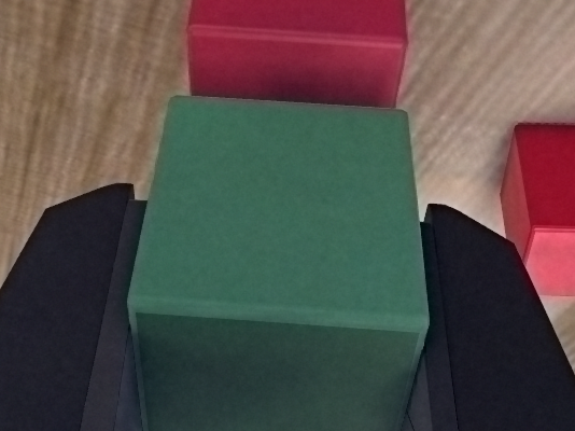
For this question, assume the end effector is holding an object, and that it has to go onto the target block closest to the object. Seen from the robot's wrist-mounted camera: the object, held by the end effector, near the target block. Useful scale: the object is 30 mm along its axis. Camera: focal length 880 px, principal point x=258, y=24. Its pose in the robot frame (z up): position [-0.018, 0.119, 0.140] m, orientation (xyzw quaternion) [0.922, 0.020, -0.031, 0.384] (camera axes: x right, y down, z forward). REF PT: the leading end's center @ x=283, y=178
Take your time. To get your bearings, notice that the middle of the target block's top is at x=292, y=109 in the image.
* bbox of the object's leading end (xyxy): [168, 90, 409, 254]
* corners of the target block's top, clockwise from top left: x=183, y=29, x=410, y=43, x=384, y=176, x=192, y=164
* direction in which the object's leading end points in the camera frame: [0.06, -0.62, 0.78]
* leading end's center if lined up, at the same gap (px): x=288, y=174
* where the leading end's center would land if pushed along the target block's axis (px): x=287, y=112
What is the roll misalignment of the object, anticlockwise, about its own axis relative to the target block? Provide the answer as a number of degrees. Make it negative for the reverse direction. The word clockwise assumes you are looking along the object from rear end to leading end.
0
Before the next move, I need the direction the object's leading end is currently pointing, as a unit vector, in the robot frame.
[-0.01, -0.11, -0.99]
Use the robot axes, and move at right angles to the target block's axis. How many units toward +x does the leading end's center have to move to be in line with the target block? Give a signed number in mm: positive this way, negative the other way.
1
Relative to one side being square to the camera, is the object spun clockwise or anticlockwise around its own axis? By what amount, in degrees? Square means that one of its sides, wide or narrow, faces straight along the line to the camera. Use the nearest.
0°
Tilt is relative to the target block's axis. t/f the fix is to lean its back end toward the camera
false
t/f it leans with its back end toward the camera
true
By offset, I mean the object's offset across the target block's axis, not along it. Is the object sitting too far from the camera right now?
Yes
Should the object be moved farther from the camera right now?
No
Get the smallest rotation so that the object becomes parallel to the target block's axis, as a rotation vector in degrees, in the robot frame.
[6, 0, 0]
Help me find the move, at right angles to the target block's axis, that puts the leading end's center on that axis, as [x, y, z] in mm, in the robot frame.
[0.6, 0.9, 0.0]
